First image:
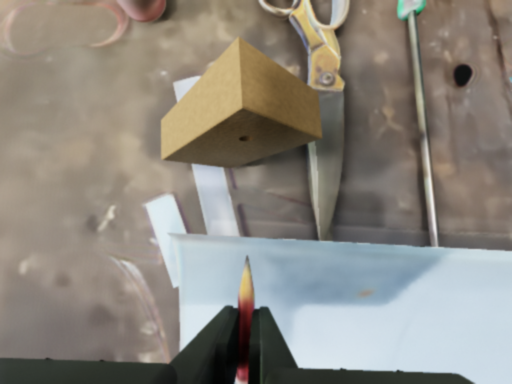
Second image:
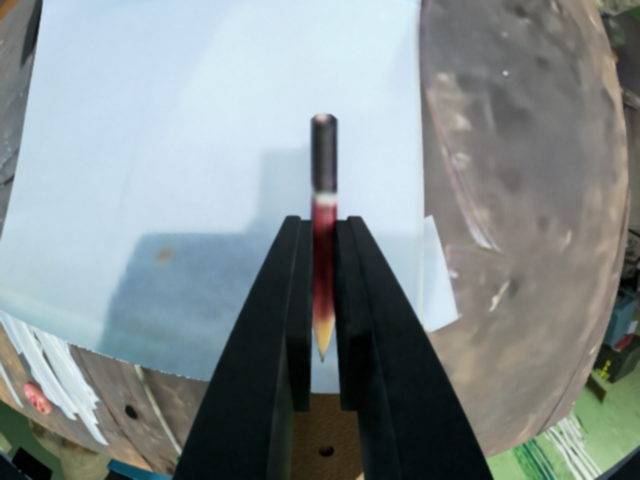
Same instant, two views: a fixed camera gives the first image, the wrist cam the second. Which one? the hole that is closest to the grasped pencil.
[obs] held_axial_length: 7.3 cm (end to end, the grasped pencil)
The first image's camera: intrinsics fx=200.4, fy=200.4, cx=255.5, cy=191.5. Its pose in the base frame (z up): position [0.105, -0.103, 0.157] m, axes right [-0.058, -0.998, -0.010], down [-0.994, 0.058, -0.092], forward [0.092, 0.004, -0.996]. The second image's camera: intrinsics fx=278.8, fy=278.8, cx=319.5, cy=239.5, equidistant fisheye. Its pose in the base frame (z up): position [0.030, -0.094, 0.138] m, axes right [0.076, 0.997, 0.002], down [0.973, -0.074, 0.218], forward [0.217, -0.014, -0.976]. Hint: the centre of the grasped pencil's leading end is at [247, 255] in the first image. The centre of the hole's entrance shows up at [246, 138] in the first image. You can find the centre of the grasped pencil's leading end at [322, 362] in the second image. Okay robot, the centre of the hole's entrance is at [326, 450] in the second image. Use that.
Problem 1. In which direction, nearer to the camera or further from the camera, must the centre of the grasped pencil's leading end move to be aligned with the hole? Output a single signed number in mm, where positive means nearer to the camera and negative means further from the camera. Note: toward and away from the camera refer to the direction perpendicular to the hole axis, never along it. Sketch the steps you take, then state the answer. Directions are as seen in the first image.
The first image: leading end at [247, 255], hole at [246, 138]
The second image: leading end at [322, 362], hole at [326, 450]
Let g be the gap along the axis, d the offset away from the first image's camera, and s the offset to the right in the first image
s ≈ -2.3 mm
In the first image it looks 49.8 mm out along the axis: 0.94 g + 0.35 d = 49.8
In the second image it looks 28.5 mm out along the axis: 0.56 g + 0.82 d + 0.1 s = 28.5
Solving: g = 53.5 mm, d = -1.5 mm
So: -1.5

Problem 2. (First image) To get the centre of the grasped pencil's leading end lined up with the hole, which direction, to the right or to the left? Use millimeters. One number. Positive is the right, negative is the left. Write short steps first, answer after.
Leading end at [247, 255], hole at [246, 138]
Gap along the axis ≈ 53.8 mm
Pushed straight in, it lands at [241, 137]
Its miss has a component of 4.8 px to the left
Scale that way ≈ 2.12 px/mm
Offset = 4.8 / 2.12 = 2.3 mm
So: 2.3

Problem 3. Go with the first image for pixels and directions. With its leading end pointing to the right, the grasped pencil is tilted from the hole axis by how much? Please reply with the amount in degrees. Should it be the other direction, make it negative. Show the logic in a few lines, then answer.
Leading end at [247, 255]
50 mm back along its center line: [244, 376]
If it were straight, that would be at [253, 377]
The difference has a component of 9.6 px to the left
At about 2.39 px/mm, that's 9.6 / 2.39 = 4.0 mm
Its rear end leans asin(4.0 / 50) = 5° that way, so its leading end points to the right
So: 5
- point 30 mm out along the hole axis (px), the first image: [249, 201]
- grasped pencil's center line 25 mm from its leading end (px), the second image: [323, 291]
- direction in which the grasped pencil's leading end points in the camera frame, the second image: [-0.01, 0.98, 0.21]
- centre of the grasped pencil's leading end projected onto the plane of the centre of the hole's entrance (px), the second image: [331, 454]
